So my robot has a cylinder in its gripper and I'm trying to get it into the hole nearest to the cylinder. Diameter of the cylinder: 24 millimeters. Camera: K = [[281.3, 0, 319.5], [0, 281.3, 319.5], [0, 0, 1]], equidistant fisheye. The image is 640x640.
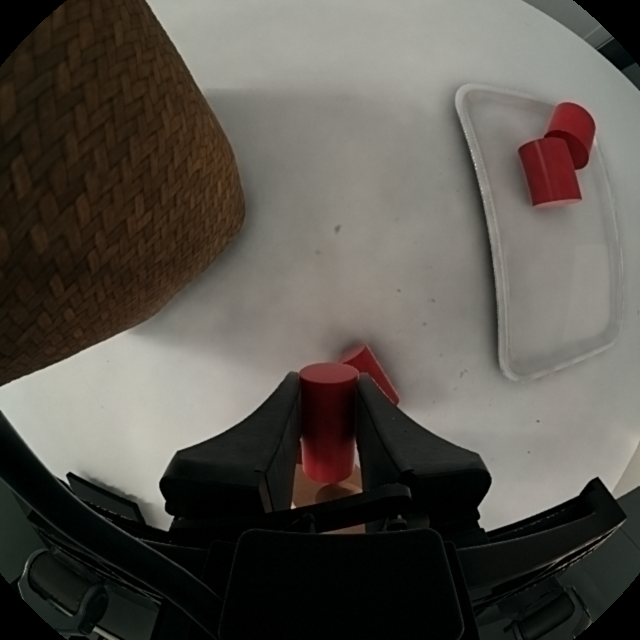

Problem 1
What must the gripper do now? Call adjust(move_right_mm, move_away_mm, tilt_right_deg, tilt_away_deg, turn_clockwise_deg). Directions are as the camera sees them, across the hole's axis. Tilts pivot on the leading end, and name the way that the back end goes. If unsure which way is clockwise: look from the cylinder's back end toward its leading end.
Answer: adjust(6.3, 0.5, 0, 1, 0)
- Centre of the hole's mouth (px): [340, 498]
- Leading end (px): [328, 467]
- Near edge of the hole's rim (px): [340, 516]
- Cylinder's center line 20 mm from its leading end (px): [328, 433]
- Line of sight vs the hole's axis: 44°
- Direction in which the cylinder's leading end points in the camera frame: [0.01, 0.98, 0.18]
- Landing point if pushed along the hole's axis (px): [328, 498]
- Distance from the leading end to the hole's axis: 6 mm
